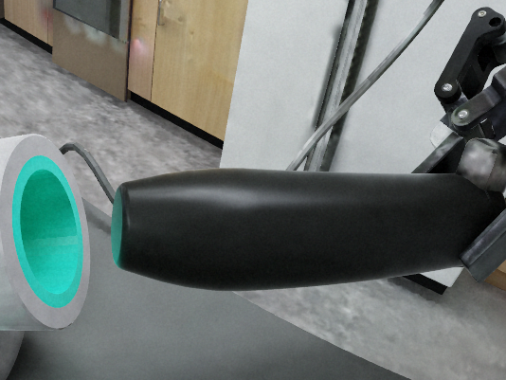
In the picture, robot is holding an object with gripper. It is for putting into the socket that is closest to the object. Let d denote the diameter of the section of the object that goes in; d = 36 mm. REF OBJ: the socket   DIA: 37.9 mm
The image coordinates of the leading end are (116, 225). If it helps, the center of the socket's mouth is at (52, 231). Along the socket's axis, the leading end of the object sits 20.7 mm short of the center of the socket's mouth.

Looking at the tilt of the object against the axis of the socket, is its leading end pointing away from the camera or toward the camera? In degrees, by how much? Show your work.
If it were straight, the object would be seen about 71° from end-on
It's seen about 98° from end-on
Its back end leans 98 - 71 = 27° away from the camera, so its leading end points toward the camera
So: toward, 27 degrees
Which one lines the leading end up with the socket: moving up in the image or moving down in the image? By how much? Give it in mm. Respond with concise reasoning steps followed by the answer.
Leading end at (116, 225), socket at (52, 231)
Gap along the axis ≈ 20.7 mm
Pushed straight in, it lands at (51, 232)
Its miss has a component of 1.0 px down in the image
Scale that way ≈ 3.32 px/mm
Offset = 1.0 / 3.32 = 0.3 mm
So: up, 0.3 mm
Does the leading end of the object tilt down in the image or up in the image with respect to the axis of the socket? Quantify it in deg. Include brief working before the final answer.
Leading end at (116, 225)
50 mm back along its center line: (273, 229)
If it were straight, that would be at (290, 197)
The difference has a component of 30.8 px down in the image
At about 3.32 px/mm, that's 30.8 / 3.32 = 9.3 mm
Its back end leans asin(9.3 / 50) = 11° that way, so its leading end points up in the image
So: up, 11 degrees
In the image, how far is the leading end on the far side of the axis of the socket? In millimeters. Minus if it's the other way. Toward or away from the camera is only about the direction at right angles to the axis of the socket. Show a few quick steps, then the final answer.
Leading end at (116, 225), socket at (52, 231)
Gap along the axis ≈ 20.7 mm
Pushed straight in, it lands at (51, 232)
Its miss has a component of 0.4 px toward the camera
Scale that way ≈ 1.45 px/mm
Offset = 0.4 / 1.45 = 0.3 mm
So: -0.3
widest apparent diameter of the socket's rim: 126 px
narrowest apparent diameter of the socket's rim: 55 px
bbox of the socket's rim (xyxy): [20, 169, 78, 294]
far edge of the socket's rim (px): (76, 228)
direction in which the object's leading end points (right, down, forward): [-0.93, -0.13, -0.33]
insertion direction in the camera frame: [-0.98, 0.19, 0.05]
